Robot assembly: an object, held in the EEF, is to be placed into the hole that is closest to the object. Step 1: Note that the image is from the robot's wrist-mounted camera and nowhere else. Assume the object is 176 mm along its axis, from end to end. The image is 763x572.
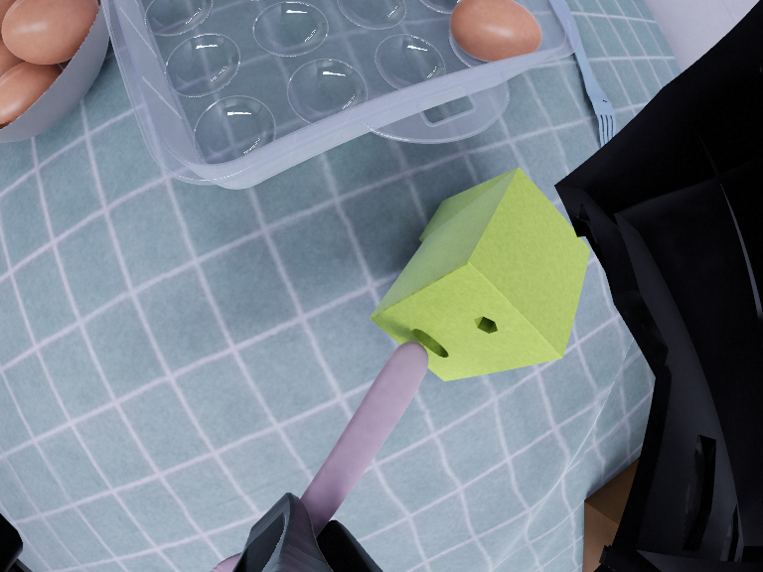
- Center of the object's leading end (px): [420, 344]
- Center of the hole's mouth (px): [430, 343]
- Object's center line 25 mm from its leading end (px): [388, 396]
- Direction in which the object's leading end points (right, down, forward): [0.52, -0.69, 0.50]
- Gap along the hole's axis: 2.6 mm
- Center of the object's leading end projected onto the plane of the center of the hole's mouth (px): [423, 339]
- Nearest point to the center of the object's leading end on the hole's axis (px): [427, 348]
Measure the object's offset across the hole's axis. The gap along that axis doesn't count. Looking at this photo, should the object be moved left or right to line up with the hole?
It should be moved right.
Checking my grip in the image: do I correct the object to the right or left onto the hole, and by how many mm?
Right, 3.1 mm
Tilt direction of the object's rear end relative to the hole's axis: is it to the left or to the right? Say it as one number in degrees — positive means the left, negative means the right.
1
